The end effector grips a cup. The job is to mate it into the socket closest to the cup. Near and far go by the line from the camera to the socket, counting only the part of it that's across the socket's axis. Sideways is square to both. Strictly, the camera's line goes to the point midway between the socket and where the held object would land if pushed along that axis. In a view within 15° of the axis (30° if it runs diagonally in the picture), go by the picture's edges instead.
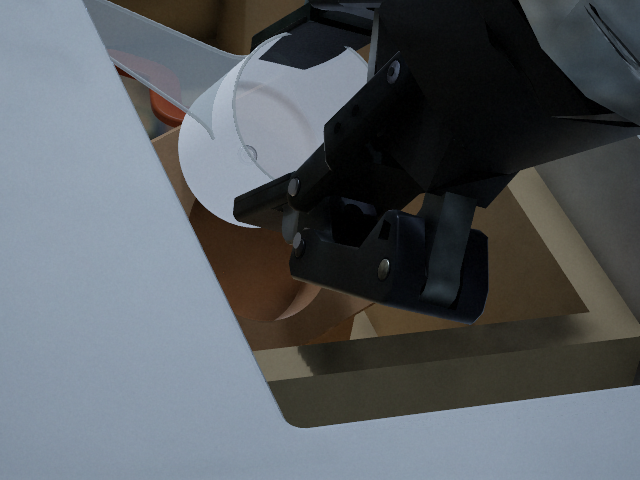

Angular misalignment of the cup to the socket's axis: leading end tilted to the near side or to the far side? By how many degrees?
3.4° to the far side
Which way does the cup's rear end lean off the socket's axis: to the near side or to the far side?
Near side
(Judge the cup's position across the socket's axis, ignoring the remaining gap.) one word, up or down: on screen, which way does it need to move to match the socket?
down
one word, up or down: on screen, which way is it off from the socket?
up
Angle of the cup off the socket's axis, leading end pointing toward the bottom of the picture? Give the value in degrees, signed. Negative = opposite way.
+2.8
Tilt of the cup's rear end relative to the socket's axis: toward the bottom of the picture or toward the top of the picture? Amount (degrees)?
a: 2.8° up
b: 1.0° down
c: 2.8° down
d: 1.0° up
a
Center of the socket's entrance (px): x=260, y=241
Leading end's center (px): x=246, y=155
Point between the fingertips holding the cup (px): x=270, y=136
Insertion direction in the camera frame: [-0.47, 0.19, 0.86]
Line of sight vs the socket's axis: 29.0°
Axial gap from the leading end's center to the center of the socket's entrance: 4 mm
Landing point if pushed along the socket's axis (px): x=240, y=158
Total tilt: 4.4°
